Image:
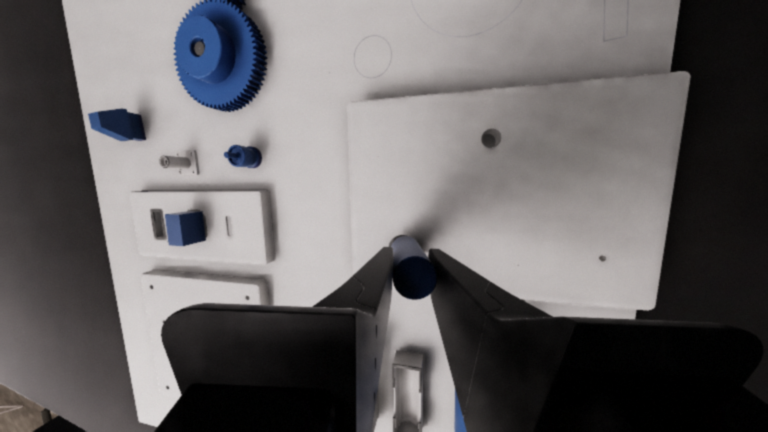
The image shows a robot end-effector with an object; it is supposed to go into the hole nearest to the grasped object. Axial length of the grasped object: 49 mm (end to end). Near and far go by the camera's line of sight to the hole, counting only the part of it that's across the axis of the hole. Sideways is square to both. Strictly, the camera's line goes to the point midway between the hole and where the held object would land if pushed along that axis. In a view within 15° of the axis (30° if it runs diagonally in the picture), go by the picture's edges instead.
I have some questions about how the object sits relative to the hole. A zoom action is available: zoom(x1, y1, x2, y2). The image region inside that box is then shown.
zoom(360, 200, 460, 300)
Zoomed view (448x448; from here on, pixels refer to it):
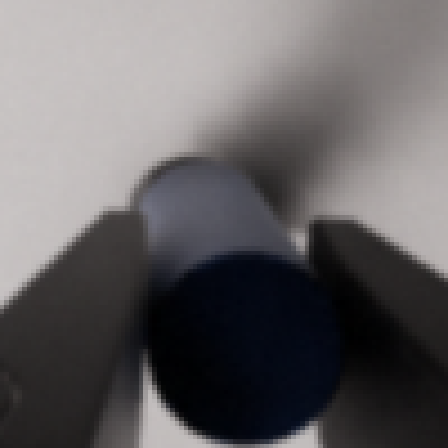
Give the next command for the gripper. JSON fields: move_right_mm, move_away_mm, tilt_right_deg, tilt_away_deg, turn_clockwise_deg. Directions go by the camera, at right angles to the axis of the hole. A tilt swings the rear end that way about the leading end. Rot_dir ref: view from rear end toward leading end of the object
{"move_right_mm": -1.0, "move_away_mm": 1.3, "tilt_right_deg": -9, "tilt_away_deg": 10, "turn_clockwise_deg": 0}
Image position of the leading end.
(202, 223)
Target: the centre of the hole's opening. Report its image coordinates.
(193, 222)
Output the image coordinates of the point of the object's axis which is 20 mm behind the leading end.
(217, 262)
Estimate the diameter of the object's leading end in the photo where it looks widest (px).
130
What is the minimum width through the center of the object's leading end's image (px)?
127
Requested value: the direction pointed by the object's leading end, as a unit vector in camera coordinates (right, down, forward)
[0.01, -0.07, 1.00]
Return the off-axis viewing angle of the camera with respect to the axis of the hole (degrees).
18
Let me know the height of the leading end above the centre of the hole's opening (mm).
2.6
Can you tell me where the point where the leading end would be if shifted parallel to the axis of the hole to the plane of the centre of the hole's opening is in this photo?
(205, 217)
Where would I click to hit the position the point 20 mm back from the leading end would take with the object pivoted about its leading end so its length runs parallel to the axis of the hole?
(174, 275)
